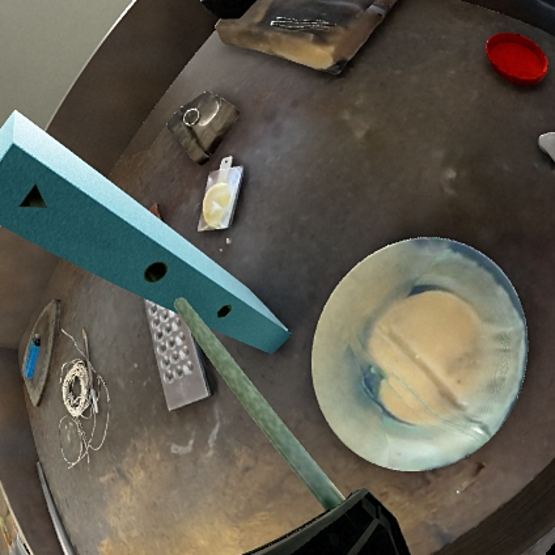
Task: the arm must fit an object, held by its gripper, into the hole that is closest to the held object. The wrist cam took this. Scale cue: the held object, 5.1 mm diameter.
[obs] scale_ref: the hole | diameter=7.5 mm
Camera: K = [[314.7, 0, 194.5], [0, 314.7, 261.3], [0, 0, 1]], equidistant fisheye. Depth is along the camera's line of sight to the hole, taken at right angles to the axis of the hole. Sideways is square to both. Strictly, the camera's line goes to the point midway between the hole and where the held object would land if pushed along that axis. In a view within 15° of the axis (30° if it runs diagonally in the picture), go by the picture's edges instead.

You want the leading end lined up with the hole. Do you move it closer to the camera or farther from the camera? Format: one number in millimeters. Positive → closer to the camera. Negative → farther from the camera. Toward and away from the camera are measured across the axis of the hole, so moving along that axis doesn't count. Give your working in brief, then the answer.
Leading end at (177, 300), hole at (155, 272)
Gap along the axis ≈ 13.4 mm
Pushed straight in, it lands at (159, 274)
Its miss has a component of 4.2 px farther from the camera
Scale that way ≈ 2.09 px/mm
Offset = 4.2 / 2.09 = 2.0 mm
=> 2.0

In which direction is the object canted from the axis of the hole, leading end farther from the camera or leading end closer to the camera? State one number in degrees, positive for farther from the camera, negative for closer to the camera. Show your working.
If it were straight, the object would be seen about 52° from end-on
It's seen about 55° from end-on
Its tail end leans 55 - 52 = 3° farther from the camera, so its leading end points closer to the camera
=> -3

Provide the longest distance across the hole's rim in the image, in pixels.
23

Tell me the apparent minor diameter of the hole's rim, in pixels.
16

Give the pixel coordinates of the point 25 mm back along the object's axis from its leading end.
(223, 361)

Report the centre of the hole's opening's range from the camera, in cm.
10.4 cm

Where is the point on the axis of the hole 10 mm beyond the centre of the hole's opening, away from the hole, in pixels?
(168, 291)

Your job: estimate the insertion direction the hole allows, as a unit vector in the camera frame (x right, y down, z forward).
[-0.49, -0.57, 0.66]

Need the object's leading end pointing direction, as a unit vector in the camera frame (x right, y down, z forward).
[-0.51, -0.59, 0.63]
